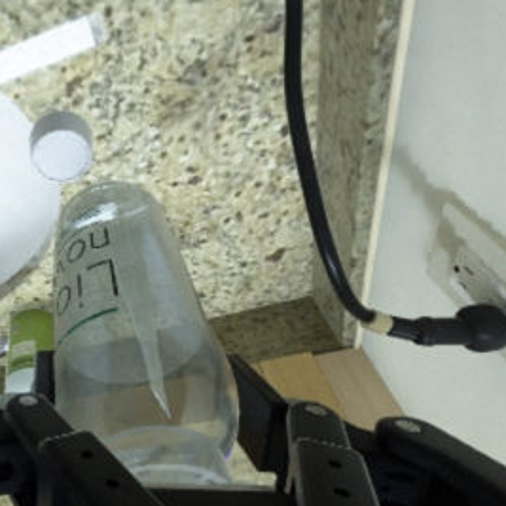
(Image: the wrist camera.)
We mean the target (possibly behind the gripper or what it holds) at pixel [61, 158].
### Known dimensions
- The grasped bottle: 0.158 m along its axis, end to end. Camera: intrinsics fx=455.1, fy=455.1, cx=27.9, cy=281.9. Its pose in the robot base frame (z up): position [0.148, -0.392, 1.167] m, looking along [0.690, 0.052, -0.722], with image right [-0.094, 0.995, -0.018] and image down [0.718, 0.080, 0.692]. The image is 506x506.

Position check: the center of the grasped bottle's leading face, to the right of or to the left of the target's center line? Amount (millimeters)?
right, 20.1 mm
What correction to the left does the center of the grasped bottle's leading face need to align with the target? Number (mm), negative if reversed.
20.1
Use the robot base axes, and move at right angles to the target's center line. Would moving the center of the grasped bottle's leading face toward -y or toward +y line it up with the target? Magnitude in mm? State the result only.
-y, 26.0 mm
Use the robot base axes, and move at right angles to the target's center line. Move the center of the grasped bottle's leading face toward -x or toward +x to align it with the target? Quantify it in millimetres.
-x, 16.9 mm
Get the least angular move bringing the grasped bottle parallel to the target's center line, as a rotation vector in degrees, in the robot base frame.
[-2, 5, 0]
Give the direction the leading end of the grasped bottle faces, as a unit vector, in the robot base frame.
[0.09, 0.03, -1.00]
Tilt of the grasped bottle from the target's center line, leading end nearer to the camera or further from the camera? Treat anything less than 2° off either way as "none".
further
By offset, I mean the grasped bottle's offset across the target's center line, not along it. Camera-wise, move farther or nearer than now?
Nearer
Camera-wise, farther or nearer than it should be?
Farther
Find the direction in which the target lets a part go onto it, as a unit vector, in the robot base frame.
[0.00, 0.00, -1.00]
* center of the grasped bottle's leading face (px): (109, 227)
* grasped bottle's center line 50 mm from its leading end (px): (120, 287)
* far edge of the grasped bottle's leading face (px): (113, 268)
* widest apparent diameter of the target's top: 61 px
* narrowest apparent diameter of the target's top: 54 px
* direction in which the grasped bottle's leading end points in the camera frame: [0.04, -0.62, 0.78]
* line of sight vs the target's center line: 29°
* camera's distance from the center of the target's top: 26.0 cm
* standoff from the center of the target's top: 36.7 mm
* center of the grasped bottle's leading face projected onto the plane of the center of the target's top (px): (102, 188)
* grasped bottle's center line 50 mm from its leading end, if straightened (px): (121, 295)
